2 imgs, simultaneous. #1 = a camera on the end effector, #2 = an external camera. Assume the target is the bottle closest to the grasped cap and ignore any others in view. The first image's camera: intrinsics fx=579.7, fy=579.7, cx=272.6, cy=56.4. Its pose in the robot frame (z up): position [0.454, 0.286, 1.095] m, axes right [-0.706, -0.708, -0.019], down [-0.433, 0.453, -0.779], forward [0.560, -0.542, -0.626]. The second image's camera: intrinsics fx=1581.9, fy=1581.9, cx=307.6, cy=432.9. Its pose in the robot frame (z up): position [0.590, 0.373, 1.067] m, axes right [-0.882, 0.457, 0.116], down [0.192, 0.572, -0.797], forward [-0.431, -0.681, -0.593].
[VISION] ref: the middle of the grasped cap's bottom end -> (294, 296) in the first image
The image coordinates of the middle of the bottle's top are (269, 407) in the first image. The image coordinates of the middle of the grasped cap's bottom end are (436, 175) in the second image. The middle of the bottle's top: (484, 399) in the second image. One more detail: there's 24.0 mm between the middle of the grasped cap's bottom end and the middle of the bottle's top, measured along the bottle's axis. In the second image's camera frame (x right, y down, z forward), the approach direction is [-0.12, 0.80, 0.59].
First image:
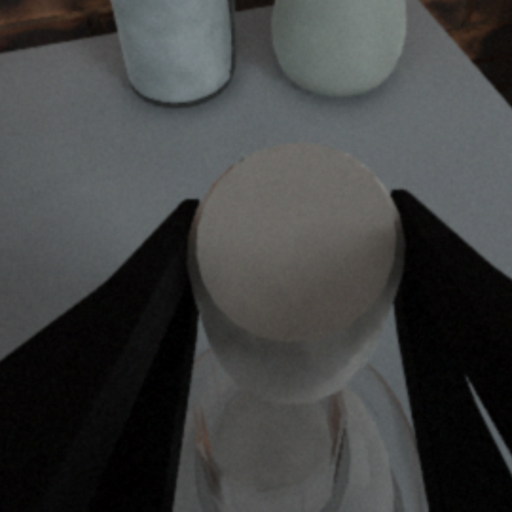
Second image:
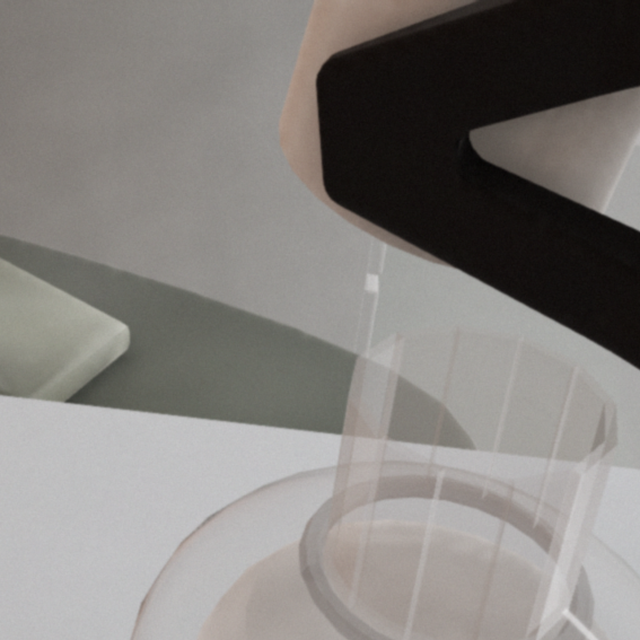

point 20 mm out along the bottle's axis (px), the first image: (267, 364)
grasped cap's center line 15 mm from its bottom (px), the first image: (294, 267)
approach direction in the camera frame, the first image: [0.02, 0.78, 0.63]
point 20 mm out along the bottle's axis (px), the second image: (517, 252)
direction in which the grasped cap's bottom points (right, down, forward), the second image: [-0.28, 0.74, 0.62]
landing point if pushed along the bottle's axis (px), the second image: (403, 351)
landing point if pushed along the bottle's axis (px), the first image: (294, 351)
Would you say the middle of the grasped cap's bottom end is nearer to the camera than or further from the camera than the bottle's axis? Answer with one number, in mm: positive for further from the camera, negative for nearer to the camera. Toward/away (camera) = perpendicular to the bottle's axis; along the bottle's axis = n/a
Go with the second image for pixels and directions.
7
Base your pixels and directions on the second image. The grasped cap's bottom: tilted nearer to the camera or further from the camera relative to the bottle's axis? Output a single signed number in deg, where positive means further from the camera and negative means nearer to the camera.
1
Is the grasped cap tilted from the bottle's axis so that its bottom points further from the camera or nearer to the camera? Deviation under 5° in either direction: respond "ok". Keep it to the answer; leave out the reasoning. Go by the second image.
ok
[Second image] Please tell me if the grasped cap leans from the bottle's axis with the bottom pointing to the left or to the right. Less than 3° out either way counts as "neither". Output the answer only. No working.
left
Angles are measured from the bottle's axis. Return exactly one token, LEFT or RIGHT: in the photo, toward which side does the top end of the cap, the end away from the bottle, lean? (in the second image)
RIGHT
